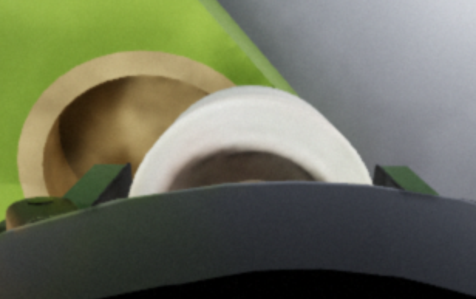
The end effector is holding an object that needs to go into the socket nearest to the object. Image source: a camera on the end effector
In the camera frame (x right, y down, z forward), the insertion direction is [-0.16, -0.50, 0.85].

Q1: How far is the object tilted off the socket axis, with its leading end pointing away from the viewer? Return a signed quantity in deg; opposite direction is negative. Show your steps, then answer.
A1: If it were straight, the object would be seen about 29° from end-on
It's seen about 13° from end-on
Its rear end leans 29 - 13 = 16° toward the viewer, so its leading end points away from the viewer
So: 16
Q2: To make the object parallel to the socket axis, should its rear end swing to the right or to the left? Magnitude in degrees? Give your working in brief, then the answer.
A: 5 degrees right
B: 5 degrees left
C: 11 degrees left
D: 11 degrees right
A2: Leading end at [252, 183]
10 mm back along its center line: [252, 190]
If it were straight, that would be at [255, 199]
The difference has a component of 2.8 px to the left
At about 3.51 px/mm, that's 2.8 / 3.51 = 0.8 mm
Its rear end leans asin(0.8 / 10) = 5° that way, so its leading end points to the right
So: A
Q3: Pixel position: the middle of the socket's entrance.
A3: [151, 174]
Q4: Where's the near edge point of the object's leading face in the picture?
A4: [252, 84]
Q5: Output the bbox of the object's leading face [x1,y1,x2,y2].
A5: [154, 84, 348, 273]
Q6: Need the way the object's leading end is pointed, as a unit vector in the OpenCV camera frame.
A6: [-0.08, -0.25, 0.96]
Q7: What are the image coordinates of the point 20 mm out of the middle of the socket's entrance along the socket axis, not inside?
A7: [148, 207]
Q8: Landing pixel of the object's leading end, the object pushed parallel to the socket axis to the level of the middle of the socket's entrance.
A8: [250, 169]
